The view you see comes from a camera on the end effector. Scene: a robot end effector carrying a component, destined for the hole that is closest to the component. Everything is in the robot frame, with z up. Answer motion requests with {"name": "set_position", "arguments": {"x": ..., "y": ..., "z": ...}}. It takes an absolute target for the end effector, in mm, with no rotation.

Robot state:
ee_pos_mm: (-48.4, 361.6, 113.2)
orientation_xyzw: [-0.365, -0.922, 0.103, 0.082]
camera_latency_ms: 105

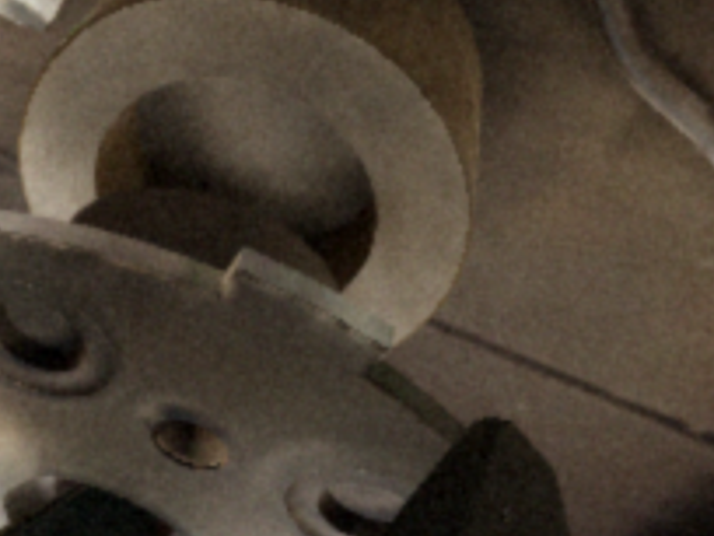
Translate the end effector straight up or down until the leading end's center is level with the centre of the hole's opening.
{"name": "set_position", "arguments": {"x": -48.4, "y": 361.6, "z": 86.8}}
